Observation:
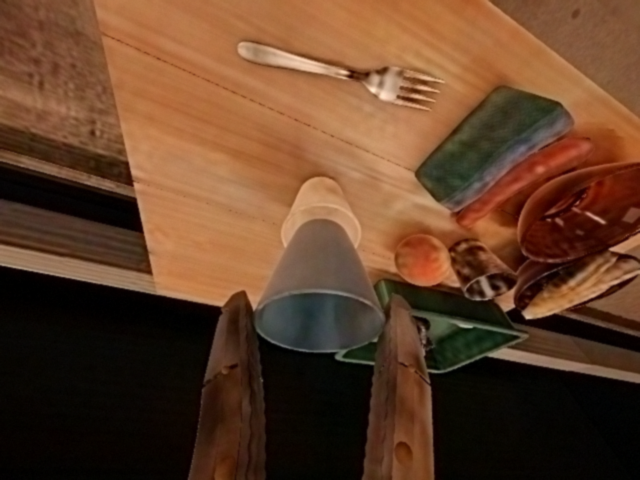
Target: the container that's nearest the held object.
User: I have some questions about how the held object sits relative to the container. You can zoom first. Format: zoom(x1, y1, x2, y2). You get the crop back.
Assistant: zoom(160, 70, 490, 400)
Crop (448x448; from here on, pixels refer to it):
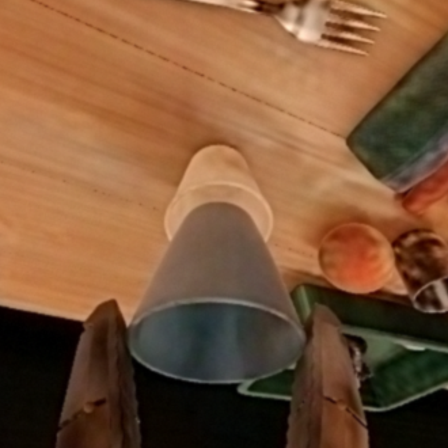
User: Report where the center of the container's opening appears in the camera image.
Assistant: (218, 228)
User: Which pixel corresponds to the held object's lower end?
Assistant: (218, 229)
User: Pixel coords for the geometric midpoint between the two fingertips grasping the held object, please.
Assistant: (216, 308)
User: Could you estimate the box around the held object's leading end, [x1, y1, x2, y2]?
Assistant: [183, 200, 254, 253]
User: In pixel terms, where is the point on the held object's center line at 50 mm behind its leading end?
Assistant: (217, 291)
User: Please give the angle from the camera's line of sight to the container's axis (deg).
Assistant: 42°
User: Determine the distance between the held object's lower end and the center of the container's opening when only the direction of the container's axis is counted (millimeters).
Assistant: 32 mm
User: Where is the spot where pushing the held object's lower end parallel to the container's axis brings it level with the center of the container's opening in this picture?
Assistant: (218, 200)
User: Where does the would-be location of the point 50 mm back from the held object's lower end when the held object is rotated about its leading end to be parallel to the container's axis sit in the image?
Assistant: (218, 290)
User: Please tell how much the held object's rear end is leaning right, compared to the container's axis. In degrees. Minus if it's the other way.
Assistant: -1
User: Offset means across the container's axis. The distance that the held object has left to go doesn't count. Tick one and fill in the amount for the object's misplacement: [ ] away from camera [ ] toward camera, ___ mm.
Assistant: Toward camera, 28 mm
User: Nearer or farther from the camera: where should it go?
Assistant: farther
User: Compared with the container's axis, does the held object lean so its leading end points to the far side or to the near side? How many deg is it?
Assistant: 0°
